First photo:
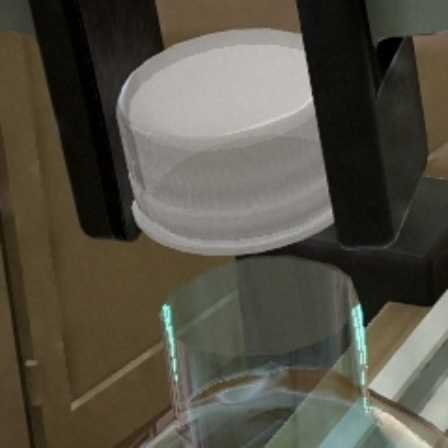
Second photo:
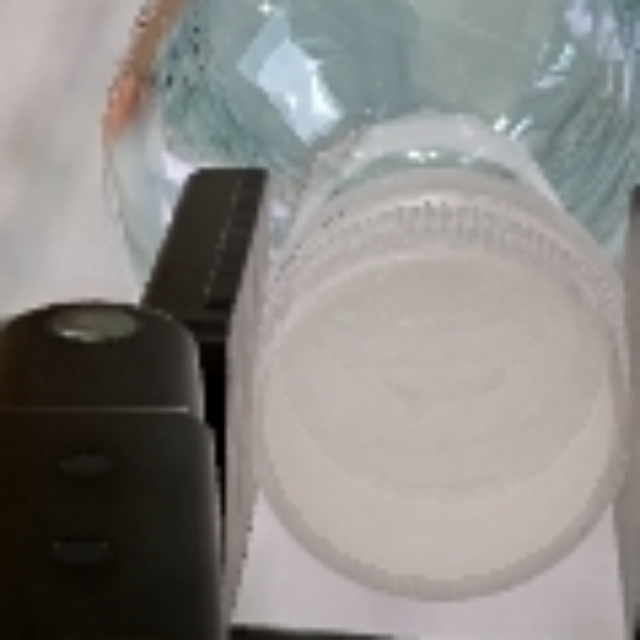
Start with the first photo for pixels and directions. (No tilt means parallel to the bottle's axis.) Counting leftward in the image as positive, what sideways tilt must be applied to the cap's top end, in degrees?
-5°

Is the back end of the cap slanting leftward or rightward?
It slants leftward.

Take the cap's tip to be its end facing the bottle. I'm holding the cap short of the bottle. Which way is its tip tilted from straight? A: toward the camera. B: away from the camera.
B
